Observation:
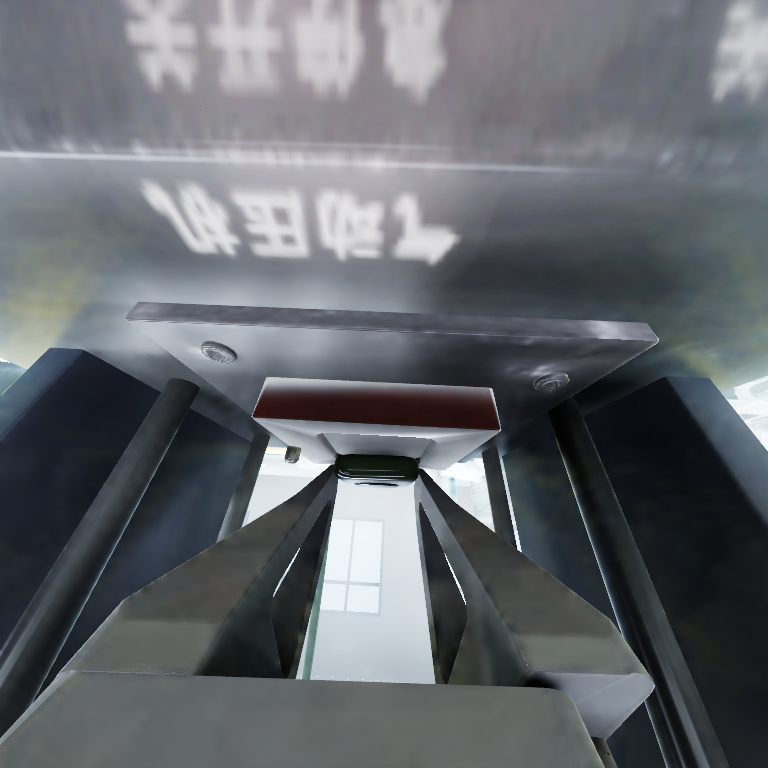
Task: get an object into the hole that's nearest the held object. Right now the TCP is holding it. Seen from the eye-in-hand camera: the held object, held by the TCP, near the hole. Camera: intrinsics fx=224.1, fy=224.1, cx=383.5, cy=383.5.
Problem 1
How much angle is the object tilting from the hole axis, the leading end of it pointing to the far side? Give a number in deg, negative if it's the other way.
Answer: -2
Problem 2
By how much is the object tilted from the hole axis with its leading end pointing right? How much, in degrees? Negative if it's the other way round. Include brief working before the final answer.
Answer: Leading end at (377, 462)
10 mm back along its center line: (376, 483)
If it were straight, that would be at (376, 483)
The difference has a component of 0.4 px right
At about 2.0 px/mm, that's 0.4 / 2.0 = 0.2 mm
Its rear end leans asin(0.2 / 10) = 1° that way, so its leading end points left
So: -1
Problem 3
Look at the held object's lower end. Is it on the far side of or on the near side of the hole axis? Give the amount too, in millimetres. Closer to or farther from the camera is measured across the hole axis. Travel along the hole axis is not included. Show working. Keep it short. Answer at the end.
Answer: Leading end at (377, 462), hole at (377, 452)
Gap along the axis ≈ 1.2 mm
Pushed straight in, it lands at (377, 460)
Its miss has a component of 7.6 px to the far side
Scale that way ≈ 0.45 px/mm
Offset = 7.6 / 0.45 = 16.9 mm
So: 16.9 mm to the far side
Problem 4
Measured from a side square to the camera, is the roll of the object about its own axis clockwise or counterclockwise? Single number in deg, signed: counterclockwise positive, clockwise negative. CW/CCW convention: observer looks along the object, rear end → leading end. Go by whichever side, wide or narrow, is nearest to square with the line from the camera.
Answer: 2
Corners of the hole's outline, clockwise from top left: (309, 431), (442, 438), (421, 466), (335, 461)
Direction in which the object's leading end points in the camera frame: [0.03, -0.88, 0.48]
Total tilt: 2°
